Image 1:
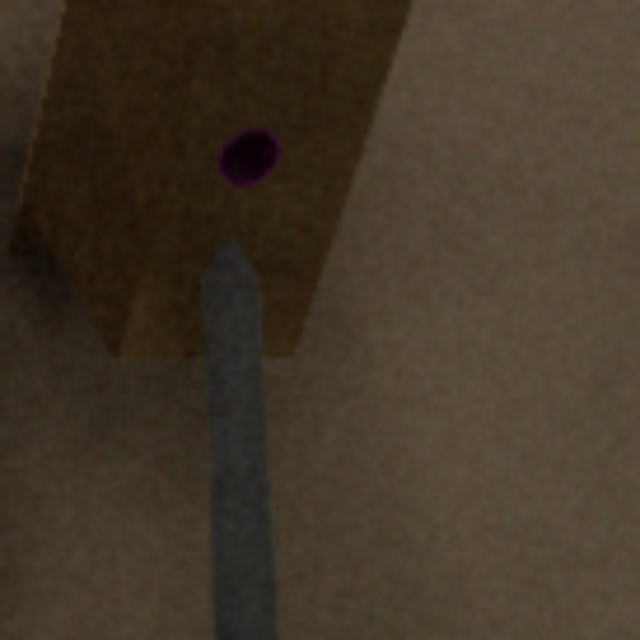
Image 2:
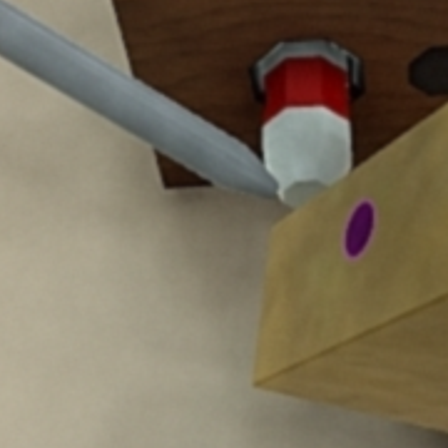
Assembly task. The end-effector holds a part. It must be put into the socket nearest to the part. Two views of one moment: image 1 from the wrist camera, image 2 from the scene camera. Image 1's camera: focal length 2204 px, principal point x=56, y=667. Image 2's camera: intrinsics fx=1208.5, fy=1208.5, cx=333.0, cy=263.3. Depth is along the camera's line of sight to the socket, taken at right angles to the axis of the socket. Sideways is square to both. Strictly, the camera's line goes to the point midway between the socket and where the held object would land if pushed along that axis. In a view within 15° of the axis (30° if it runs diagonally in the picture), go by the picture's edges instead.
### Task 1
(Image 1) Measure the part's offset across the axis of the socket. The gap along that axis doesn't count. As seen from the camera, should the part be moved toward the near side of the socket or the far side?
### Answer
near
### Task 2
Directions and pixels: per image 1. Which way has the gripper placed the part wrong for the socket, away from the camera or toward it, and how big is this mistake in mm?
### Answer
Away from the camera, 1.3 mm.
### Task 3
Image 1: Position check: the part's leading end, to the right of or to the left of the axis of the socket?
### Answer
left
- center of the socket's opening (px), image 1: x=249, y=158
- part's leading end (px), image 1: x=228, y=247
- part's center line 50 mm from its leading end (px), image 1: x=243, y=572
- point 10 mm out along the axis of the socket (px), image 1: x=283, y=206
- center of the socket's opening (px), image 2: x=359, y=229
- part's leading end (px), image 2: x=276, y=192
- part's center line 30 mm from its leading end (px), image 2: x=59, y=62
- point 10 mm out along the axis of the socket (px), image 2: x=285, y=206
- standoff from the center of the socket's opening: 8.9 mm
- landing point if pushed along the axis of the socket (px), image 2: x=339, y=211
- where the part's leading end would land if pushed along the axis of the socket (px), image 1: x=200, y=203
